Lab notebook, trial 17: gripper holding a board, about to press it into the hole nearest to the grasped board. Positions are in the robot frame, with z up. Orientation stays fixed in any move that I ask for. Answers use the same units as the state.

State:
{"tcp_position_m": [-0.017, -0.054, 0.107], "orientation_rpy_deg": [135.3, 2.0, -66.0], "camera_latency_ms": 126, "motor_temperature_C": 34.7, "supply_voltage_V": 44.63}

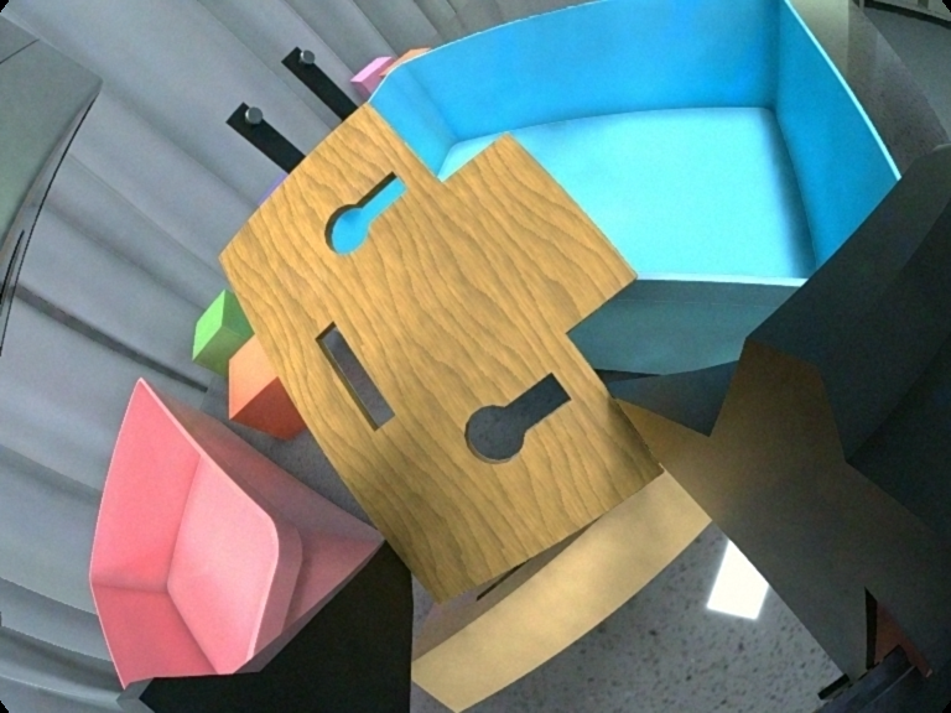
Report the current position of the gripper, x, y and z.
[-0.017, -0.054, 0.107]
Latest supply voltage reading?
44.63 V
